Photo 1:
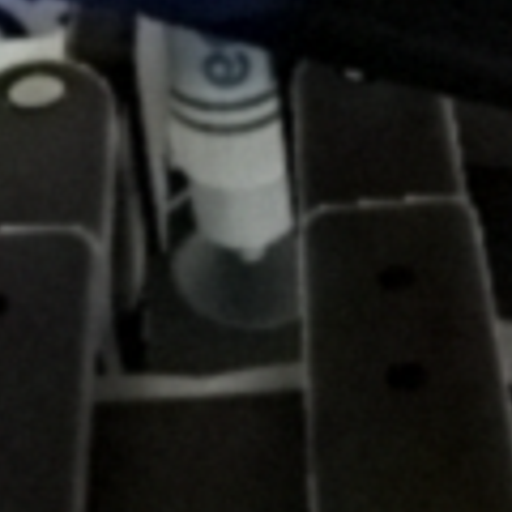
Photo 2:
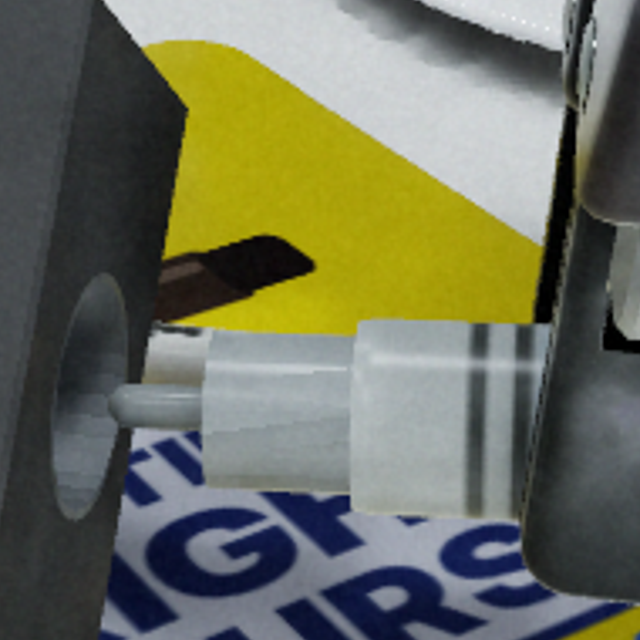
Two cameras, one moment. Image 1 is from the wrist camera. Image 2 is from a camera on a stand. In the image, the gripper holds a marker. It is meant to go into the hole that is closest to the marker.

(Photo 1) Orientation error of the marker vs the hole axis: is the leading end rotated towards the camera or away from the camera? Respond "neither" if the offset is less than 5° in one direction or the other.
neither

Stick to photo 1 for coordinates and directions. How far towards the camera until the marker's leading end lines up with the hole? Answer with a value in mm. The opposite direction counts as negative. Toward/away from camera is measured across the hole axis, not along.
+0.7

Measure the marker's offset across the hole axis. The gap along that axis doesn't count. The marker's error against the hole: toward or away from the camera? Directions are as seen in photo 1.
Away

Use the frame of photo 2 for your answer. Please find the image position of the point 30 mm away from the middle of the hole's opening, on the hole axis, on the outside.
(487, 446)

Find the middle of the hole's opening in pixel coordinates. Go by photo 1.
(252, 268)

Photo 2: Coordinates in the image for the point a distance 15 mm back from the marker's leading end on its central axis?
(308, 413)

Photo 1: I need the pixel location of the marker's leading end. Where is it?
(251, 256)

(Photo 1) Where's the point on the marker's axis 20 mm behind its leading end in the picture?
(236, 134)

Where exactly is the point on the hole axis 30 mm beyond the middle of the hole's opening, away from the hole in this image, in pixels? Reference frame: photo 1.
(268, 78)

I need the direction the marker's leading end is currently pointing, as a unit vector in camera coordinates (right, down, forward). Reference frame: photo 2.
[-0.99, -0.03, 0.11]

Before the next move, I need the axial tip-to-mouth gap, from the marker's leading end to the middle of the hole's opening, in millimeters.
1.3

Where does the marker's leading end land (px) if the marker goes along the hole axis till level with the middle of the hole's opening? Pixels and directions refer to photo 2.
(91, 403)

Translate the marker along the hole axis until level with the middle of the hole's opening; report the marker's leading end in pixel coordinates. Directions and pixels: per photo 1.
(251, 264)

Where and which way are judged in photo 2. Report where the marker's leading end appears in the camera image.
(108, 405)

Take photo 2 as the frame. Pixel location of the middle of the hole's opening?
(91, 396)
